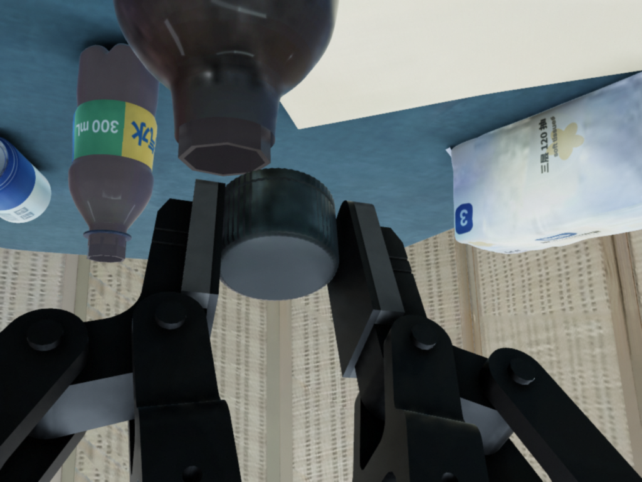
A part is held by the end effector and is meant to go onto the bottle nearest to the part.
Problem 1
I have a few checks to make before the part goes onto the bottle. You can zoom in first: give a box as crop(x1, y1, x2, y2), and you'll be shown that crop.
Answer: crop(10, 30, 390, 410)
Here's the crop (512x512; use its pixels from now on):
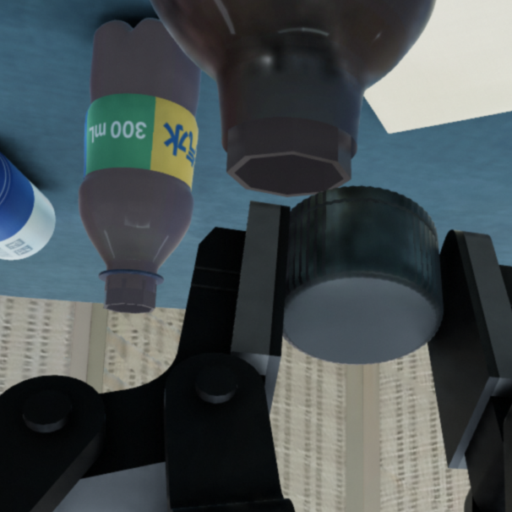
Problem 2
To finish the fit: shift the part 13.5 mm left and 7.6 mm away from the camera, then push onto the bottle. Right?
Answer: Not yet. Swing the part's rear end 24° away from the camera, pivoting on its leading end. Then make that move, and guide it straight on.
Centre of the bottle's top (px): (289, 176)
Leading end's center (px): (358, 241)
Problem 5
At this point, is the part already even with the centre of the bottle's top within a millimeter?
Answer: No
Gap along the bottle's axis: 15.6 mm
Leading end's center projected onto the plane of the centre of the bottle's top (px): (358, 163)
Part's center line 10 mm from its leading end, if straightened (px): (358, 292)
